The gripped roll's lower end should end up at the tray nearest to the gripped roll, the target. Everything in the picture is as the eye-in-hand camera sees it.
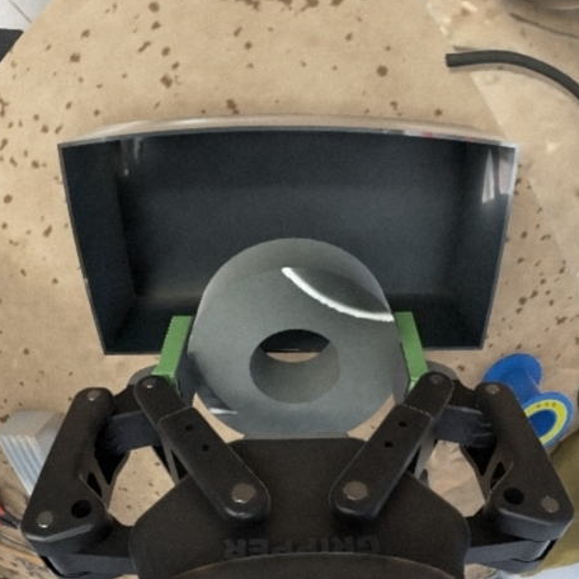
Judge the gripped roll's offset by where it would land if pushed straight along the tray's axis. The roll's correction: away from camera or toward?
Toward the camera.
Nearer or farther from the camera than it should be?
farther
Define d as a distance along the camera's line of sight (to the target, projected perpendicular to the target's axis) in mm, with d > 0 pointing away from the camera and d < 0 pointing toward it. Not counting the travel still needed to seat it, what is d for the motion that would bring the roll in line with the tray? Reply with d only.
-33.1
